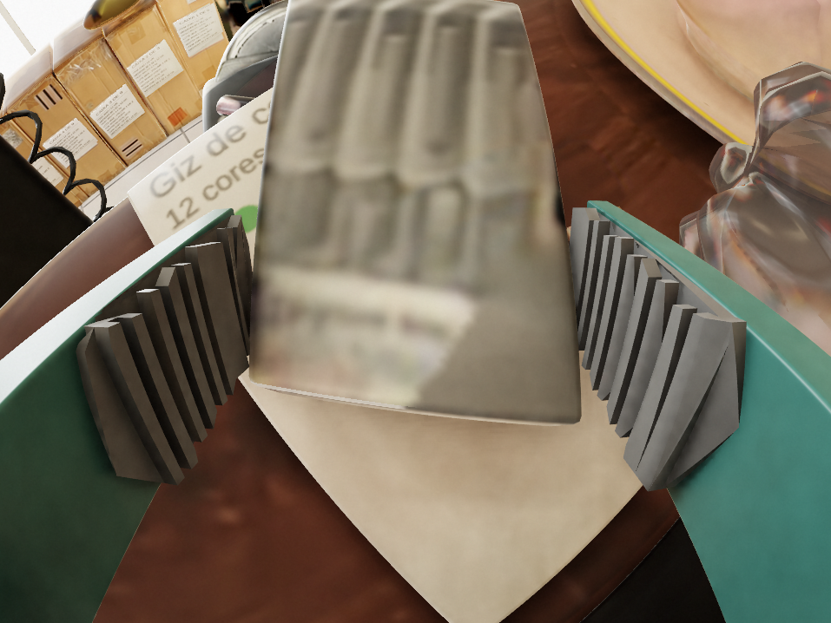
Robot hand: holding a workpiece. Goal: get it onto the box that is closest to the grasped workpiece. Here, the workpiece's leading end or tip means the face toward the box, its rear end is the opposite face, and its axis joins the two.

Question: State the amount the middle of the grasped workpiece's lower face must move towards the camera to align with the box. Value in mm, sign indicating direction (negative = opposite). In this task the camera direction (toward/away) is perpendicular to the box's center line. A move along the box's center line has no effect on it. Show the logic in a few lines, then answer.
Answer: Leading end at (411, 194), box at (362, 287)
Gap along the axis ≈ 23.5 mm
Pushed straight on, it lands at (413, 244)
Its miss has a component of 34.3 px further from the camera
Scale that way ≈ 3.44 px/mm
Offset = 34.3 / 3.44 = 10.0 mm
So: 10.0

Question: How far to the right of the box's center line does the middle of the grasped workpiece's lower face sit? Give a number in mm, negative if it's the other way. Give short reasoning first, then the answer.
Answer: Leading end at (411, 194), box at (362, 287)
Gap along the axis ≈ 23.5 mm
Pushed straight on, it lands at (413, 244)
Its miss has a component of 57.7 px to the right
Scale that way ≈ 3.83 px/mm
Offset = 57.7 / 3.83 = 15.1 mm
So: 15.1

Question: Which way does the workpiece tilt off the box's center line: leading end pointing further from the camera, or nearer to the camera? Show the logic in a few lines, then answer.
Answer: If it were straight, the workpiece would be seen about 35° from end-on
It's seen about 24° from end-on
Its rear end leans 35 - 24 = 11° nearer to the camera, so its leading end points further from the camera
So: Further

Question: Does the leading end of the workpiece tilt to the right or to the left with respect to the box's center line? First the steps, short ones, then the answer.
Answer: Leading end at (411, 194)
10 mm back along its center line: (409, 173)
If it were straight, that would be at (410, 165)
The difference has a component of 1.8 px to the left
At about 5.01 px/mm, that's 1.8 / 5.01 = 0.4 mm
Its rear end leans asin(0.4 / 10) = 2° that way, so its leading end points to the right
So: Right
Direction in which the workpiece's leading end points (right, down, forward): [0.07, 0.20, 0.98]
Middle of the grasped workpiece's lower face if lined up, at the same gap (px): (348, 244)
